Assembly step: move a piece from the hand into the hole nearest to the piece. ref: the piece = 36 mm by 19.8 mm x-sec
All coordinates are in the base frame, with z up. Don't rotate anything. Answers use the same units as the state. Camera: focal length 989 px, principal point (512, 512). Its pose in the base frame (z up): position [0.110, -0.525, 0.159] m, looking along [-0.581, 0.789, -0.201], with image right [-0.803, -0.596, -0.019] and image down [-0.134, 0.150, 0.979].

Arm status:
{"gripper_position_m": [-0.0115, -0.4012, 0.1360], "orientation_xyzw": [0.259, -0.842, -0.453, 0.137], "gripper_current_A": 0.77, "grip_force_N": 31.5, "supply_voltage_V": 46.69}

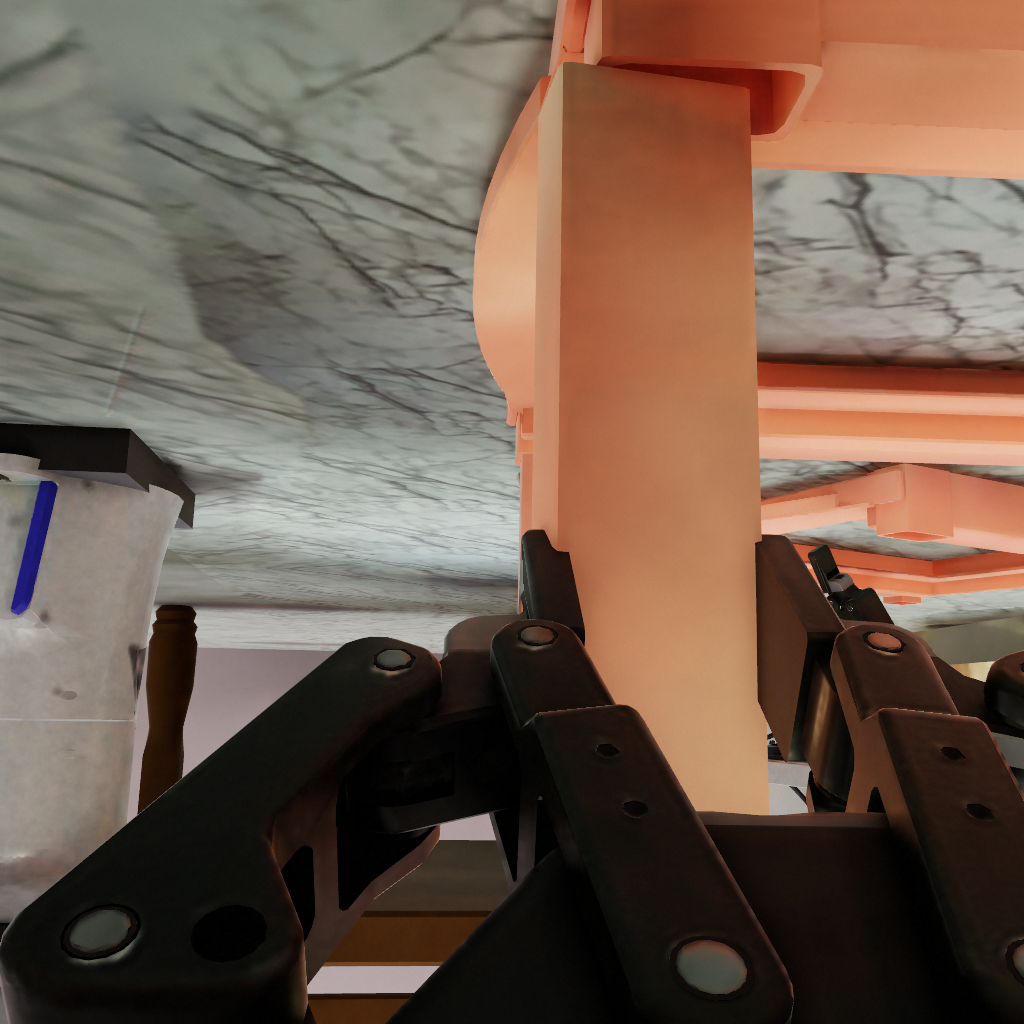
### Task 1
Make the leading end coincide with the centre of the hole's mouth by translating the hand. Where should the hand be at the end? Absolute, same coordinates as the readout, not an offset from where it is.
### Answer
[-0.0189, -0.4086, 0.1358]
